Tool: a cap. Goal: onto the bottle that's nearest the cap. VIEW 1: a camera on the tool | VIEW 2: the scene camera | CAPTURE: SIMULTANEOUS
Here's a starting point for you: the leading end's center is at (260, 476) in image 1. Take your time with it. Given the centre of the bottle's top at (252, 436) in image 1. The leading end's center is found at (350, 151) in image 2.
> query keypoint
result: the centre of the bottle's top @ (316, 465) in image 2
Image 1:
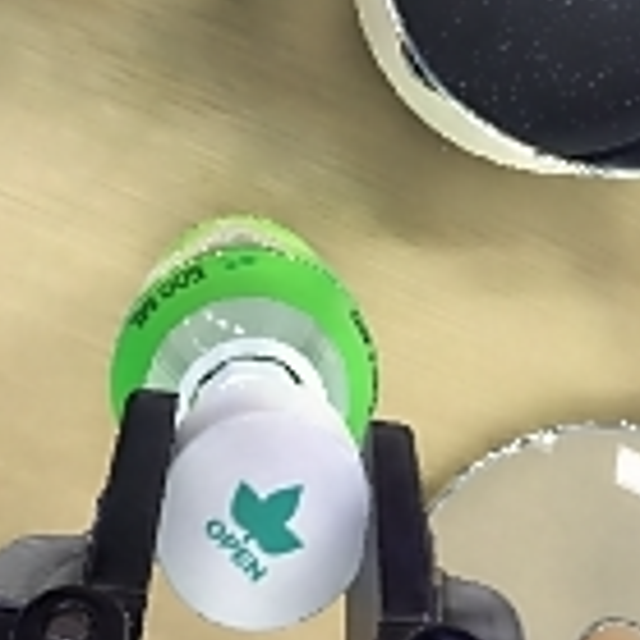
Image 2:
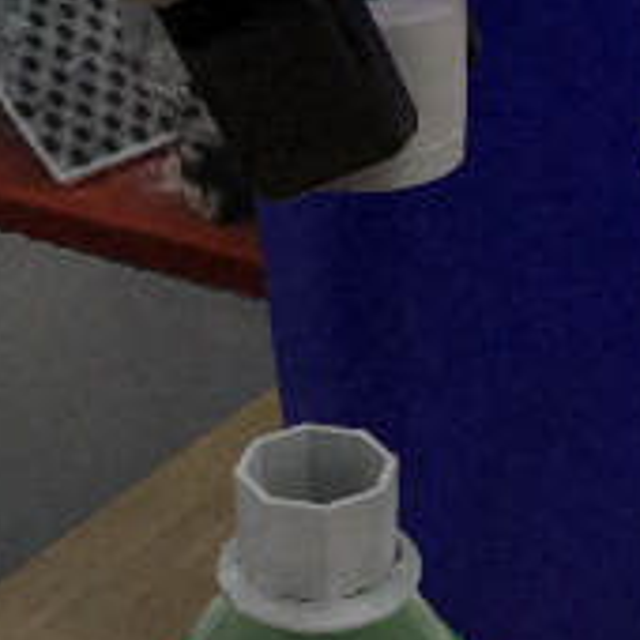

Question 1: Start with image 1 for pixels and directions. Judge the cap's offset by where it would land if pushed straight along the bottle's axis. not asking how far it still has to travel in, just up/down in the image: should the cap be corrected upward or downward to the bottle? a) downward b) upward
a
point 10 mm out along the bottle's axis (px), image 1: (254, 449)
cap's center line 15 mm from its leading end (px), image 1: (262, 507)
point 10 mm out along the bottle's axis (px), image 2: (314, 407)
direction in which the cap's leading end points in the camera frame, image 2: [-0.02, 0.82, 0.57]
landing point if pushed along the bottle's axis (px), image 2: (353, 467)
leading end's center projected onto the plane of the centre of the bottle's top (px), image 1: (252, 406)
